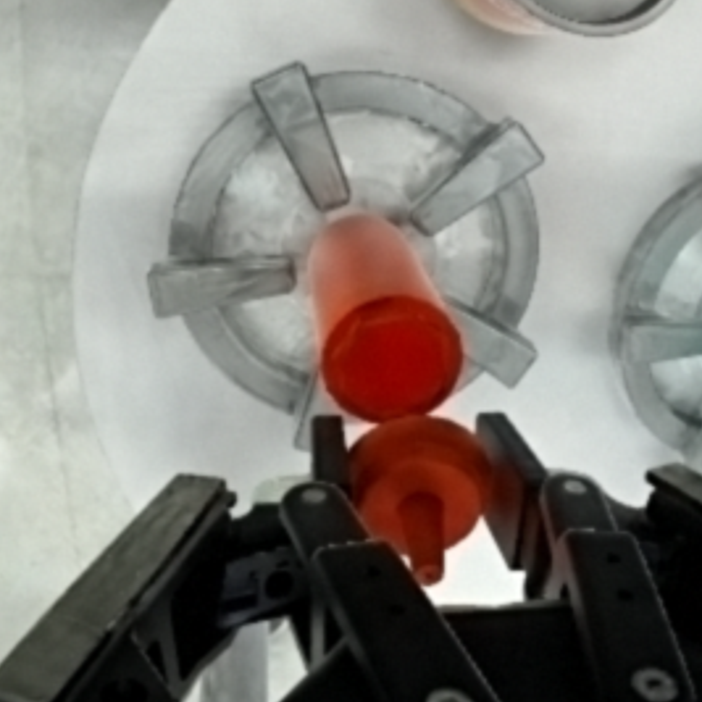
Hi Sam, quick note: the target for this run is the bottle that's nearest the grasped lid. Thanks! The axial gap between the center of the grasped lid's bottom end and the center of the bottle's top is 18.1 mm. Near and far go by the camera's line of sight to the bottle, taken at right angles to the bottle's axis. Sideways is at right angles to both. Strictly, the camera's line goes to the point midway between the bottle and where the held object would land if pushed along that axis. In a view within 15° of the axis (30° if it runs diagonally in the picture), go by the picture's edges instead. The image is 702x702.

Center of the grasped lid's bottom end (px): (414, 478)
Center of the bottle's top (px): (395, 370)
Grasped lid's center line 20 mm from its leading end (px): (426, 537)
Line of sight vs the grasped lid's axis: 39 deg
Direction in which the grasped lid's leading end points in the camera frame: [0.01, -0.59, 0.81]
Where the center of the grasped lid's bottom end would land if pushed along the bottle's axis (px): (401, 437)

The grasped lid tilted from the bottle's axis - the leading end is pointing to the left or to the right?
Right

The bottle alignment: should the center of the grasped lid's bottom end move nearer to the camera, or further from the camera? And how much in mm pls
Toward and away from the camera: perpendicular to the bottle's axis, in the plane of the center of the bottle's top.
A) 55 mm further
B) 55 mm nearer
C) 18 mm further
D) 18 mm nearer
D

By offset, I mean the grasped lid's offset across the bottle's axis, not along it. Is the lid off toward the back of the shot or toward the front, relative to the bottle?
Toward the back

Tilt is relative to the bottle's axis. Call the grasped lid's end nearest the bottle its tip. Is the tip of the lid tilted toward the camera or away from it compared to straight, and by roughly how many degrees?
Toward the camera, 3°

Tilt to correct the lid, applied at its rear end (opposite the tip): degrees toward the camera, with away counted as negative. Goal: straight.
3°
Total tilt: 4 deg
